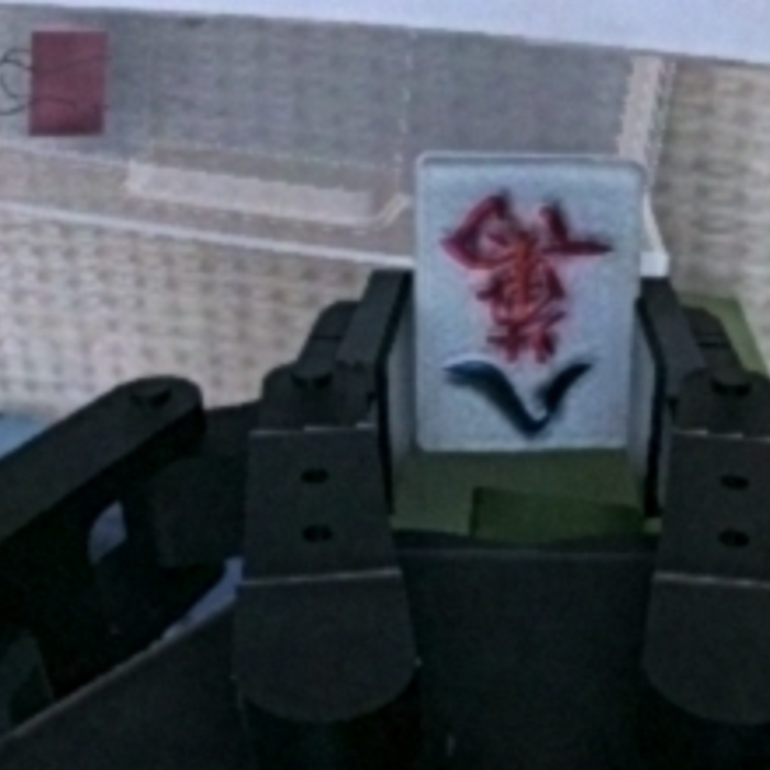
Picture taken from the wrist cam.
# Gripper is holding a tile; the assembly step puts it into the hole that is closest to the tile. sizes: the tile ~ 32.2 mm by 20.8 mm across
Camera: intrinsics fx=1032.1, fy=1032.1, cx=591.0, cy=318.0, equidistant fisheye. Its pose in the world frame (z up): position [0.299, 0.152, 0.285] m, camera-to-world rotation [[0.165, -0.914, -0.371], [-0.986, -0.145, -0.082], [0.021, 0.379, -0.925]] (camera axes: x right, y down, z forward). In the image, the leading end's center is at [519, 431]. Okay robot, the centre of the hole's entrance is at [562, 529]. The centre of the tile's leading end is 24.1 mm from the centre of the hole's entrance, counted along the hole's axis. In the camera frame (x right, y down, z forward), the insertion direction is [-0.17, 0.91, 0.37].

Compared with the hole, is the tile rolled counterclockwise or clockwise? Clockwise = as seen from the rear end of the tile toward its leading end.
counterclockwise
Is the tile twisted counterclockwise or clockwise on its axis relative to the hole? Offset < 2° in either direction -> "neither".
counterclockwise
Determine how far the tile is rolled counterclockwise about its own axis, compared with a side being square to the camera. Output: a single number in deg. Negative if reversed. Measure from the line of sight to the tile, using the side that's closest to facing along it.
7
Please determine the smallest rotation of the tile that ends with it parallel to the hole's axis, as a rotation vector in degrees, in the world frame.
[0, -12, -7]
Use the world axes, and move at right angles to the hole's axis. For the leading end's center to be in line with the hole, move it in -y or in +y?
-y
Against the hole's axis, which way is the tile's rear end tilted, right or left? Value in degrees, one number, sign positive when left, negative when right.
8
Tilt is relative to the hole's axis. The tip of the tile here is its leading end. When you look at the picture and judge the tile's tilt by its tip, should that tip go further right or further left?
The tip should go further left.
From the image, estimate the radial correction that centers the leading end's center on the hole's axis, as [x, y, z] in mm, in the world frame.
[0.0, -10.4, -10.6]
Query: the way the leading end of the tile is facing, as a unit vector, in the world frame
[-0.97, -0.12, 0.20]
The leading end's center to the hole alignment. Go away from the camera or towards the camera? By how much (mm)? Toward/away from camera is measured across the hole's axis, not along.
11 mm away
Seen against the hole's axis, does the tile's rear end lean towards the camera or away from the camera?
away
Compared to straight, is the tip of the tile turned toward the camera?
Yes
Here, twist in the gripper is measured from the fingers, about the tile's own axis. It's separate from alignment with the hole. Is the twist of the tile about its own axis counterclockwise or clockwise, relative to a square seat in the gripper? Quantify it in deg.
6° counterclockwise
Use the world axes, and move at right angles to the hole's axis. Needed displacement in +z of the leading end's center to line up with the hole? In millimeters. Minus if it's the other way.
-11
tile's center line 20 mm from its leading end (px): [521, 304]
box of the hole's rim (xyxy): [463, 485, 658, 576]
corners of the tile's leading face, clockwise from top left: [414, 414], [607, 411], [634, 450], [416, 454]
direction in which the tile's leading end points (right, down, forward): [-0.03, 0.98, 0.19]
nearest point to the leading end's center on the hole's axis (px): [584, 409]
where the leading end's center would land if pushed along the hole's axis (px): [499, 557]
